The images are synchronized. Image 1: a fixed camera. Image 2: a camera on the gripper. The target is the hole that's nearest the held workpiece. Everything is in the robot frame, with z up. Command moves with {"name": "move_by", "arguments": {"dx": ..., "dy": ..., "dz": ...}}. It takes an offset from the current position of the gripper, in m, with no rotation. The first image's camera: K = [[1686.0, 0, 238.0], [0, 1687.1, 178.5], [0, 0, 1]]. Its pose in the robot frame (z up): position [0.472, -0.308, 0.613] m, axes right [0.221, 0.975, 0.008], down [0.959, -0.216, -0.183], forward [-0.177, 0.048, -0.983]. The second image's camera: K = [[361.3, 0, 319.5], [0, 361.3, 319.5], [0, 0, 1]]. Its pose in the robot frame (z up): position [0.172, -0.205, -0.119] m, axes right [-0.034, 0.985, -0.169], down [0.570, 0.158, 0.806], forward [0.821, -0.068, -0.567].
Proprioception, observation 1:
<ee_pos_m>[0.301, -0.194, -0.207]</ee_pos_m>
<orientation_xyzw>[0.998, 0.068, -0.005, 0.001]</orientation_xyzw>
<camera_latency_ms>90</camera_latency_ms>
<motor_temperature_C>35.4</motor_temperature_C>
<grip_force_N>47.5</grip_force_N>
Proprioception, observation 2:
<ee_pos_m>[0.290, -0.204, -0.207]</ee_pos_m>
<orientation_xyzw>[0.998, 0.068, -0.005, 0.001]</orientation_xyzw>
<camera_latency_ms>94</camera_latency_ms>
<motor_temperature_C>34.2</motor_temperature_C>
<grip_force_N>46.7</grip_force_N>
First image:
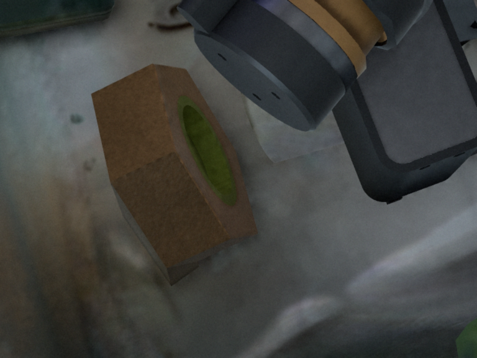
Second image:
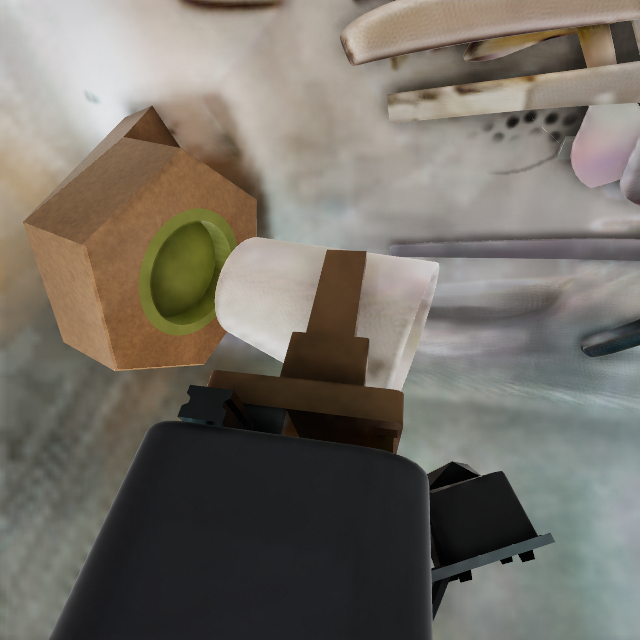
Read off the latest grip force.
46.7 N
